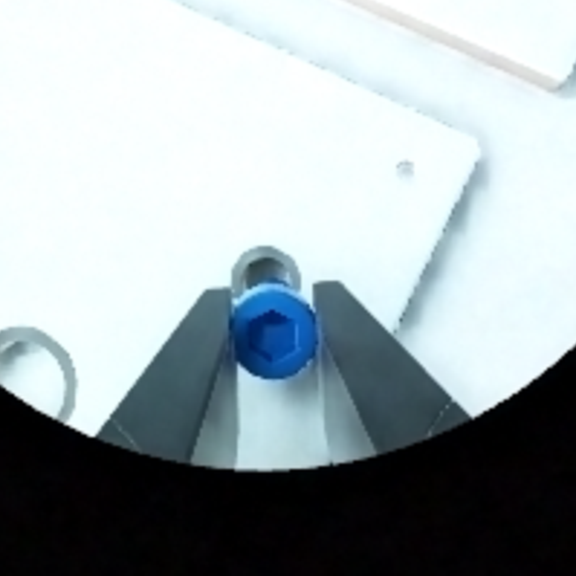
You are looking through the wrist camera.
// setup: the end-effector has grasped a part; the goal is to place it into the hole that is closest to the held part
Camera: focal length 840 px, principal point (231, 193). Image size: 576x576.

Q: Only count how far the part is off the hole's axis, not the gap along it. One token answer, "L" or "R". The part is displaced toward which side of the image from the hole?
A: R

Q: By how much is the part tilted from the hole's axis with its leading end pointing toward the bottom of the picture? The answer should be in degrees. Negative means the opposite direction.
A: -7

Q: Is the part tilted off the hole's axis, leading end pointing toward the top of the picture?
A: Yes

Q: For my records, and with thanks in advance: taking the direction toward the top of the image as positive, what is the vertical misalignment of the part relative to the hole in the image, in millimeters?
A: -4 mm

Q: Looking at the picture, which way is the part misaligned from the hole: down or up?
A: Down

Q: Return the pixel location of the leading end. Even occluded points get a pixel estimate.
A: (273, 301)

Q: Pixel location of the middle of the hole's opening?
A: (265, 281)

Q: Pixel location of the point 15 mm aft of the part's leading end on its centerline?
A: (273, 316)

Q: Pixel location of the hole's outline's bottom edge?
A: (265, 306)

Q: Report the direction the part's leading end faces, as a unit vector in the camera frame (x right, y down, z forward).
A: [0.05, -0.02, 1.00]

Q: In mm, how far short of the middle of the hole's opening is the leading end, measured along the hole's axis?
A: Can't tell exactly from nearly end-on: probably 0 to 5 mm. A look from the side would settle it.

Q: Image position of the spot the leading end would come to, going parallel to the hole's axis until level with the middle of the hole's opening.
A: (274, 301)

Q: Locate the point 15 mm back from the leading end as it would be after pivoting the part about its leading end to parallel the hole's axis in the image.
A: (267, 305)

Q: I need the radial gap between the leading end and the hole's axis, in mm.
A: 4 mm

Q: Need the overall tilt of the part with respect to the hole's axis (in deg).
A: 7°
